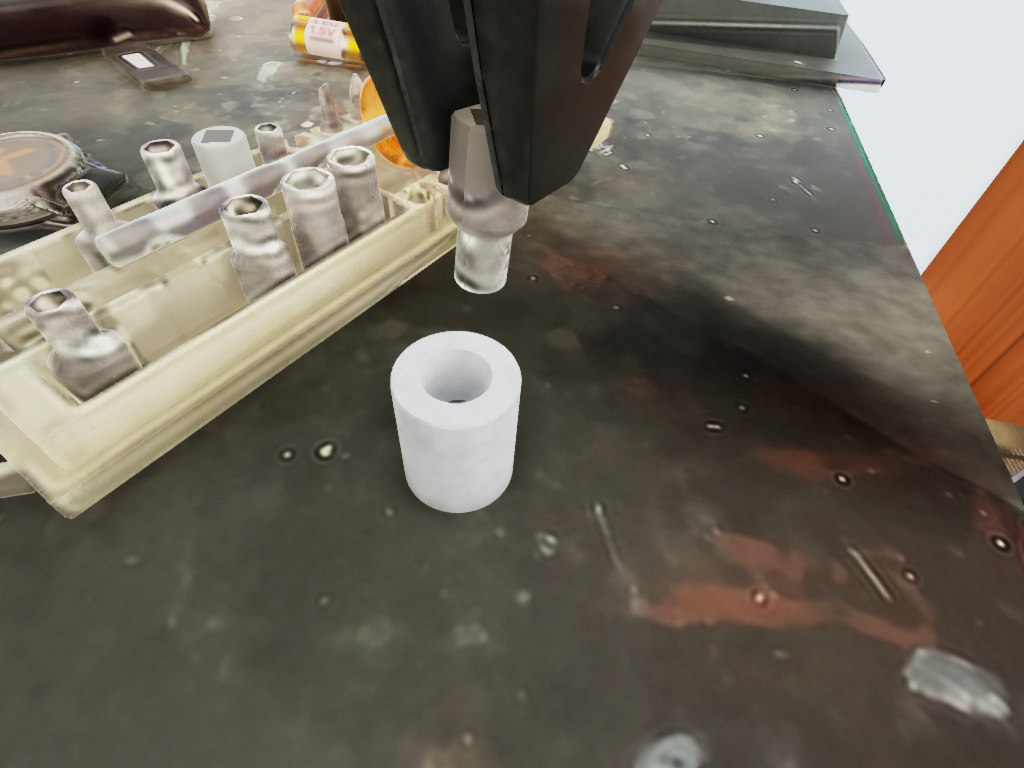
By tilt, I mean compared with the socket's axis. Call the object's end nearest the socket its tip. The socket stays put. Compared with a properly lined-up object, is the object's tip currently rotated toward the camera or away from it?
The tip is rotated 5° toward the camera.

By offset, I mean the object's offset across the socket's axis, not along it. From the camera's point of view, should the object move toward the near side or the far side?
Toward the near side.

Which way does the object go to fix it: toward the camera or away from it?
Toward the camera, 4 mm.

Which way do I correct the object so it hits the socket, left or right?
left

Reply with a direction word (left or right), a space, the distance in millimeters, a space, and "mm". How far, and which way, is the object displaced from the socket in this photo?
right 4 mm

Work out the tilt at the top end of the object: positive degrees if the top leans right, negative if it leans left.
+5°

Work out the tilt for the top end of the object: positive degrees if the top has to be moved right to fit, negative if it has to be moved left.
-5°

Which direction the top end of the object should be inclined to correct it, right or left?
It should be inclined to the left.
